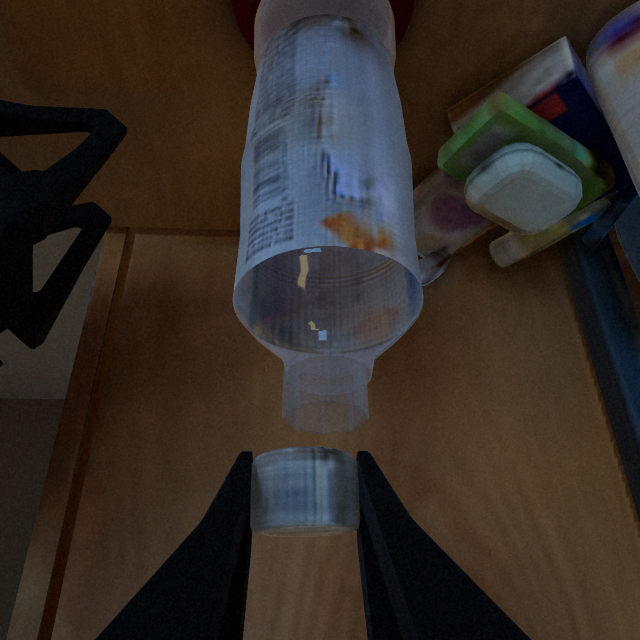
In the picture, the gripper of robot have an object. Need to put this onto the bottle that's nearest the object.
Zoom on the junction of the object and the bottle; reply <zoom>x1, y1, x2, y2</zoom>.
<zoom>190, 330, 400, 540</zoom>
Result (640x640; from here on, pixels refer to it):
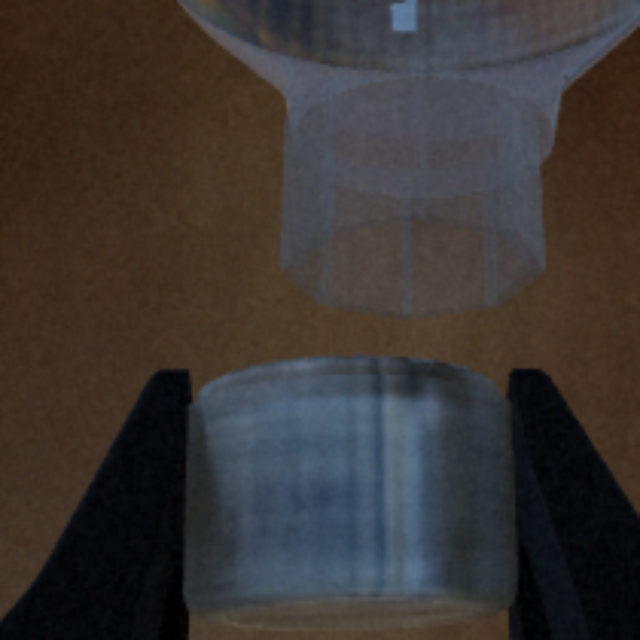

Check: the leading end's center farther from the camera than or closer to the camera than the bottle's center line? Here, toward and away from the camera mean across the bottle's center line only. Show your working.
Leading end at (348, 388), bottle at (412, 270)
Gap along the axis ≈ 9.6 mm
Pushed straight on, it lands at (349, 288)
Its miss has a component of 19.0 px farther from the camera
Scale that way ≈ 4.32 px/mm
Offset = 19.0 / 4.32 = 4.4 mm
So: farther

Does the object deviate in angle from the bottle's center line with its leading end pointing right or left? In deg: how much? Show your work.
Leading end at (348, 388)
10 mm back along its center line: (349, 503)
If it were straight, that would be at (346, 499)
The difference has a component of 2.8 px right
At about 11.45 px/mm, that's 2.8 / 11.45 = 0.2 mm
Its tail end leans asin(0.2 / 10) = 1° that way, so its leading end points left
So: left, 1°

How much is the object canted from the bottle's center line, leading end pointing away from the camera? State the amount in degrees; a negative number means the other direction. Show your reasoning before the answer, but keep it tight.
If it were straight, the object would be seen about 70° from end-on
It's seen about 77° from end-on
Its tail end leans 77 - 70 = 7° farther from the camera, so its leading end points closer to the camera
So: -7

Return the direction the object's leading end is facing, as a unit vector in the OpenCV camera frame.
[-0.02, -0.90, 0.44]
